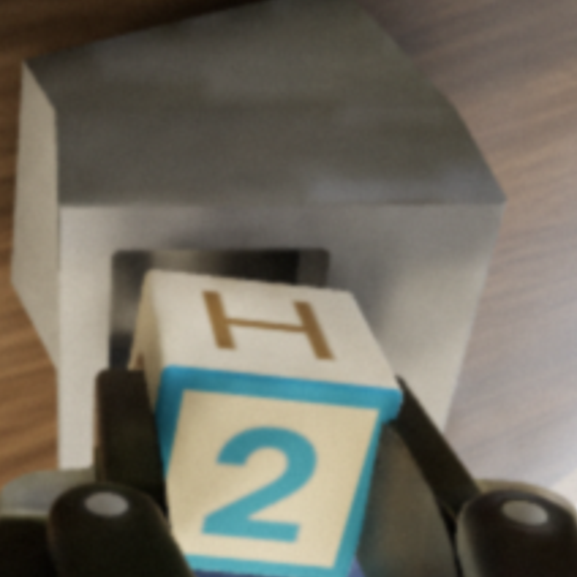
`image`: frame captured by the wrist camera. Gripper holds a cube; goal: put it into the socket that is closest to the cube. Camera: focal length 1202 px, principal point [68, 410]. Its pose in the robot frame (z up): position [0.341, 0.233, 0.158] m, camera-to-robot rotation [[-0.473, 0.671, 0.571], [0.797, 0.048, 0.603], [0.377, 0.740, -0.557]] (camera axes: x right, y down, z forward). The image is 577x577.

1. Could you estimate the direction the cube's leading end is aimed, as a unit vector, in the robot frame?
[0.16, 0.48, -0.86]
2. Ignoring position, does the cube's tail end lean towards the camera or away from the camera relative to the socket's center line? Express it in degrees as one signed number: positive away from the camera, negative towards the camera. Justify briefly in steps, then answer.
Leading end at [229, 370]
30 mm back along its center line: [260, 481]
If it were straight, that would be at [256, 514]
The difference has a component of 29.7 px towards the camera
At about 5.37 px/mm, that's 29.7 / 5.37 = 5.5 mm
Its tail end leans asin(5.5 / 30) = 11° that way, so its leading end points away from the camera
Final answer: -11
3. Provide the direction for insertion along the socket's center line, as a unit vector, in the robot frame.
[0.00, 0.41, -0.91]
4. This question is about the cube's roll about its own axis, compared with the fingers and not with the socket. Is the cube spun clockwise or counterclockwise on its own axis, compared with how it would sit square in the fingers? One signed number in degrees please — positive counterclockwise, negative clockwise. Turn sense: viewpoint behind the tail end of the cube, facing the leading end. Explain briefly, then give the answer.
Across its leading end, its midline runs from [128, 360] to [328, 381]
Square in the fingers, that would run from [127, 367] to [330, 373]
So it's rolled about 5° clockwise
Final answer: -5
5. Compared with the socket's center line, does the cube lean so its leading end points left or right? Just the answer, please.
left
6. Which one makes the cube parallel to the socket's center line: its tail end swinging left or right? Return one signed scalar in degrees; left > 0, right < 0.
2
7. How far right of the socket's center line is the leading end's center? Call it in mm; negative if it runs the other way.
1.5
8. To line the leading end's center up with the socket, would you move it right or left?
left
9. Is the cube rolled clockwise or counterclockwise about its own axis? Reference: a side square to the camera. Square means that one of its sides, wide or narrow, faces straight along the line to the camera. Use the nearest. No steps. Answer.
clockwise
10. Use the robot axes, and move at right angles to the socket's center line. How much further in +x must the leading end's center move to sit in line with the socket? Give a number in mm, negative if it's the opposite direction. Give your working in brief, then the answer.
Move right ≈ -1.5 mm, along [-0.66, 0.69, 0.31]
Move away from the camera ≈ 0.4 mm, along [0.75, 0.60, 0.27]
x: -1.5 × -0.66 + 0.4 × 0.75 = 1.3 mm
Final answer: 1.3
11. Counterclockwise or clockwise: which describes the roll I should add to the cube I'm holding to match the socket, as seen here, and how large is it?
Counterclockwise, 7°.
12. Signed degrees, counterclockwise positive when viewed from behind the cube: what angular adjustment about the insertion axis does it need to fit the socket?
+7
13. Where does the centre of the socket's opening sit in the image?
[213, 337]
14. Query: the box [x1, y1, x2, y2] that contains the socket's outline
[106, 248, 332, 416]
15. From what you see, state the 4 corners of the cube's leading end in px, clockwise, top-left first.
[144, 265], [353, 289], [305, 465], [114, 446]
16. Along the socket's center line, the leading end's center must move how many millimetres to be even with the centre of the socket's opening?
9.2 mm
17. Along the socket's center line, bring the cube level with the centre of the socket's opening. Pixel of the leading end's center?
[222, 333]
